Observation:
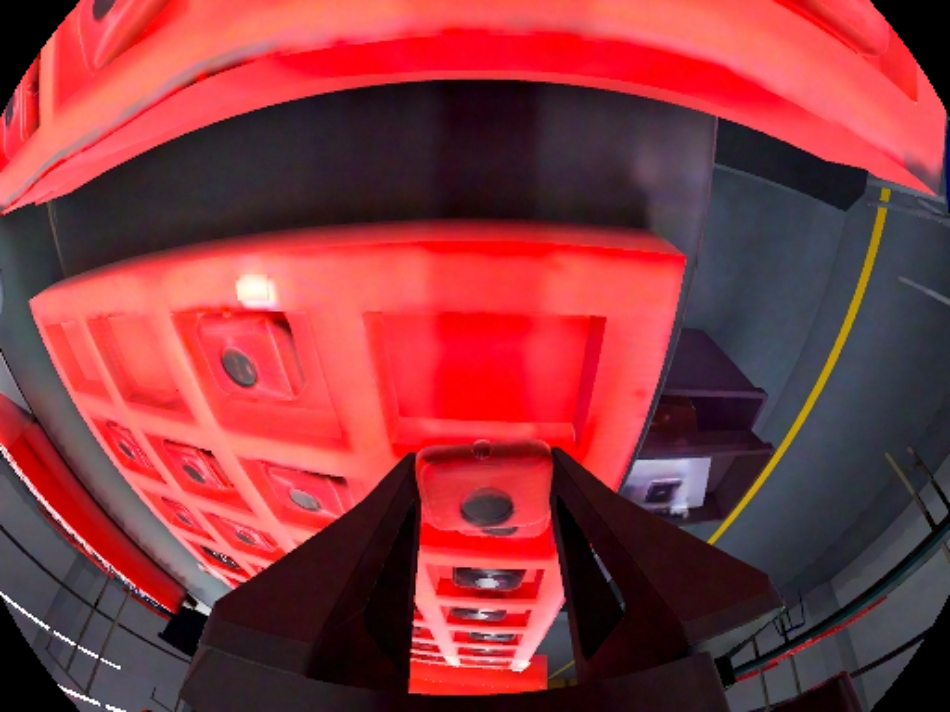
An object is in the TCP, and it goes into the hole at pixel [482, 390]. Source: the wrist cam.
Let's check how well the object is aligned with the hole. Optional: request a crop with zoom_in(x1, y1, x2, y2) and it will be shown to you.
zoom_in(260, 220, 690, 650)
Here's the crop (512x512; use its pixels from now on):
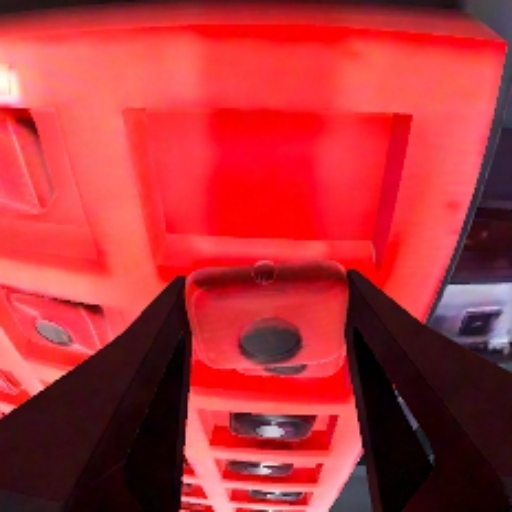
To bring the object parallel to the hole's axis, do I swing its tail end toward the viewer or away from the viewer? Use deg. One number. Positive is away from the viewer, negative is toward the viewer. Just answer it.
6
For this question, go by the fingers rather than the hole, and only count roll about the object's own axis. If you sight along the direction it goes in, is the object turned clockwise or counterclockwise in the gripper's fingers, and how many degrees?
Counterclockwise, 3 degrees
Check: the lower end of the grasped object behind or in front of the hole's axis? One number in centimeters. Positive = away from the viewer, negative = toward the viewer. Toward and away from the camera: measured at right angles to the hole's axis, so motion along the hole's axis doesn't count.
3.2
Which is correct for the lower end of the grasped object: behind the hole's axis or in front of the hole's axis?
Behind
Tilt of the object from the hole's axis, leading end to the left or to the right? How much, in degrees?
5 degrees left
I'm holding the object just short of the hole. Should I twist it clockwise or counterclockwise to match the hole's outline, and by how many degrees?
Clockwise, 4 degrees.
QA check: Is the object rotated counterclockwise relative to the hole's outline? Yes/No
Yes
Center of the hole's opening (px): (265, 201)
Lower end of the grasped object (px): (267, 308)
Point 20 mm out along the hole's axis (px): (259, 263)
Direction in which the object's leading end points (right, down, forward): [-0.02, -0.45, 0.89]
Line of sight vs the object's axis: 47 degrees
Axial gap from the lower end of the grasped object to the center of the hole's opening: 0.6 cm
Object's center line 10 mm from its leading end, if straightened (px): (265, 338)
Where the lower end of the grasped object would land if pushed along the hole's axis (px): (269, 292)
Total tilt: 8 degrees
